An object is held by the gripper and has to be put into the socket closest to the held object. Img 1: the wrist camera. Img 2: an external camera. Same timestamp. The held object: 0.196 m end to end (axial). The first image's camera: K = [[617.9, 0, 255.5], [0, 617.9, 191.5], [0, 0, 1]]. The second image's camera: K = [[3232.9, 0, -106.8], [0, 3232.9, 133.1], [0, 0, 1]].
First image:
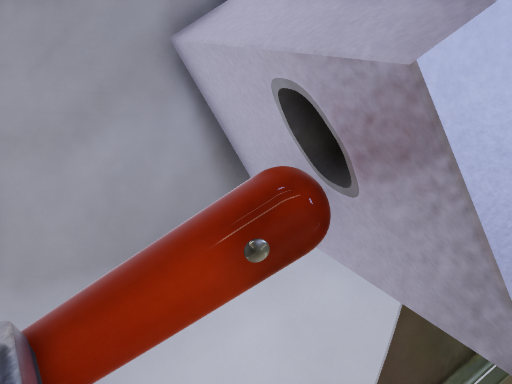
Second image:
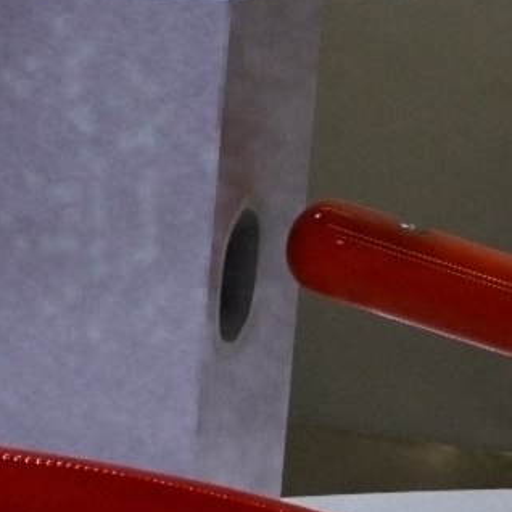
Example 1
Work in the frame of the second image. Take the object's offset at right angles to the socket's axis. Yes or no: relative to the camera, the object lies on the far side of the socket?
Yes

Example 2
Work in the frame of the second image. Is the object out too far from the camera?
Yes

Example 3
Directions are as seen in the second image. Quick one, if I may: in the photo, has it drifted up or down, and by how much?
Up, 7.1 mm

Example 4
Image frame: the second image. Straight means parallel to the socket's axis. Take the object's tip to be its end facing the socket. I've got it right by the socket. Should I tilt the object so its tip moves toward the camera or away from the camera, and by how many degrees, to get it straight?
Tip away from the camera, 4°

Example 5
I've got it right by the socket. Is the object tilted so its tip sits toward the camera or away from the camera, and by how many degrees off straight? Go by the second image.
Tip toward the camera, 4°

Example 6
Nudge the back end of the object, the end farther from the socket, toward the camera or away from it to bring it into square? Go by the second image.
Toward the camera

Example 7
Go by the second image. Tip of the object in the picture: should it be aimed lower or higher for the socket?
lower

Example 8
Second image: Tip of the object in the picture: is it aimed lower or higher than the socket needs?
higher

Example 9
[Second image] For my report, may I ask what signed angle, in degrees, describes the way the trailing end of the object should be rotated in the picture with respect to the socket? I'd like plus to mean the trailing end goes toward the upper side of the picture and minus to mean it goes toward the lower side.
+11°
